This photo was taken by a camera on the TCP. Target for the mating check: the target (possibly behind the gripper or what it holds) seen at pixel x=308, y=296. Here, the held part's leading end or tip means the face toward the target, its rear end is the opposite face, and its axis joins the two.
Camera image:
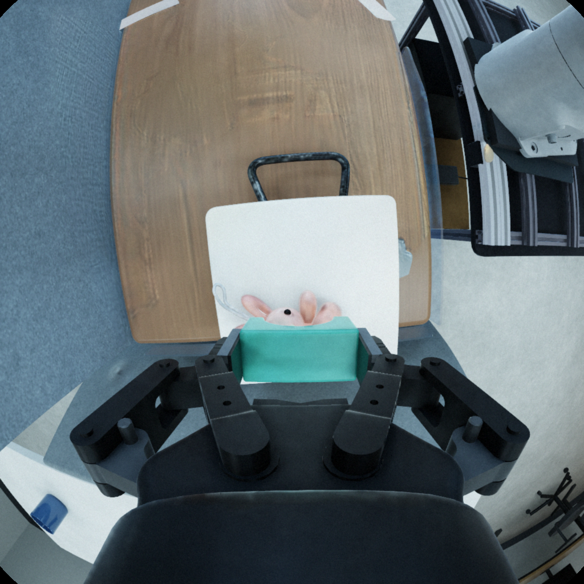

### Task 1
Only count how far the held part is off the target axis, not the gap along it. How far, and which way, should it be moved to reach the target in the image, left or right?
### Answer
8.8 mm right
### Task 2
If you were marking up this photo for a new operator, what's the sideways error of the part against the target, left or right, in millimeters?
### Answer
Left, 8.8 mm
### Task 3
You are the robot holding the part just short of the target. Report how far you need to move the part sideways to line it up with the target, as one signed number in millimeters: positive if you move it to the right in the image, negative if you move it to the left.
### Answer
+8.8 mm
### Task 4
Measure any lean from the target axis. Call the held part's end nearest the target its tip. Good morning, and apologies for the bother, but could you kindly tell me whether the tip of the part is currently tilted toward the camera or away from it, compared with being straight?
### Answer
Away
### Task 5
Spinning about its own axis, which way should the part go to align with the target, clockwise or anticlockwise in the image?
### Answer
It should go anticlockwise.
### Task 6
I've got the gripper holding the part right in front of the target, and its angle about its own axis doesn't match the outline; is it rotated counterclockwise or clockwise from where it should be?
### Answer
It's rotated 4° clockwise from where it should be.
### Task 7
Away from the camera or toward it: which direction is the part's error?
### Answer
Away from the camera.
